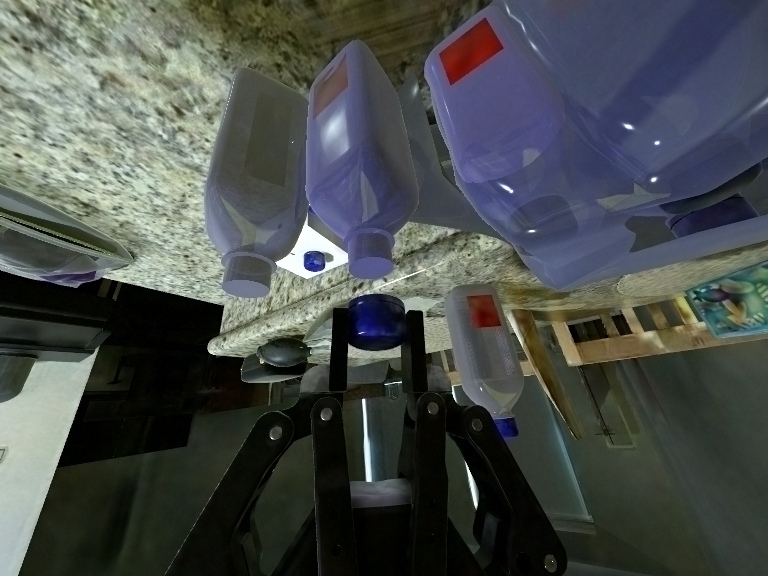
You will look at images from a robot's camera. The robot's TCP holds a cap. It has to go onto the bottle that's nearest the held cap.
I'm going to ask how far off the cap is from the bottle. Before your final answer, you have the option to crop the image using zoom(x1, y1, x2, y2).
zoom(280, 240, 420, 380)
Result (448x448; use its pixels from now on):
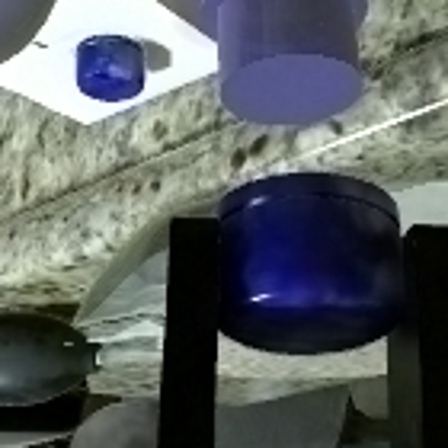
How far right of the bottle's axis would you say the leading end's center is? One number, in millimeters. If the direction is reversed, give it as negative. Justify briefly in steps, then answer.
Leading end at [306, 218], bottle at [291, 93]
Gap along the axis ≈ 25.1 mm
Pushed straight on, it lands at [293, 86]
Its miss has a component of 2.1 px right
Scale that way ≈ 5.58 px/mm
Offset = 2.1 / 5.58 = 0.4 mm
Final answer: +0.4
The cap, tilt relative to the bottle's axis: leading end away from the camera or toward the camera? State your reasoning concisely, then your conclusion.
If it were straight, the cap would be seen about 70° from end-on
It's seen about 63° from end-on
Its back end leans 70 - 63 = 7° toward the camera, so its leading end points away from the camera
Final answer: Away
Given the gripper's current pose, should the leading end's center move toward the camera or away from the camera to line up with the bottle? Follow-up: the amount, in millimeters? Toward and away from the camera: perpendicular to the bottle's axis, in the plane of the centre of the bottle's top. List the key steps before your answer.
Leading end at [306, 218], bottle at [291, 93]
Gap along the axis ≈ 25.1 mm
Pushed straight on, it lands at [293, 86]
Its miss has a component of 6.5 px toward the camera
Scale that way ≈ 2.74 px/mm
Offset = 6.5 / 2.74 = 2.4 mm
Final answer: Away, 2.4 mm
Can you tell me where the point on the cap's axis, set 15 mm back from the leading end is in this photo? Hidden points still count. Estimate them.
[307, 304]
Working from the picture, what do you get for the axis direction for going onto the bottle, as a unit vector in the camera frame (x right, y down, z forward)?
[-0.10, -0.90, 0.42]
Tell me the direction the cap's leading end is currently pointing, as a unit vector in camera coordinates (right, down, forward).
[-0.03, -0.85, 0.52]
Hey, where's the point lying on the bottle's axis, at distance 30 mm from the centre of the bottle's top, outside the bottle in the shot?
[307, 251]
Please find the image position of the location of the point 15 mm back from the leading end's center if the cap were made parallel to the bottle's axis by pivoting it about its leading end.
[314, 307]
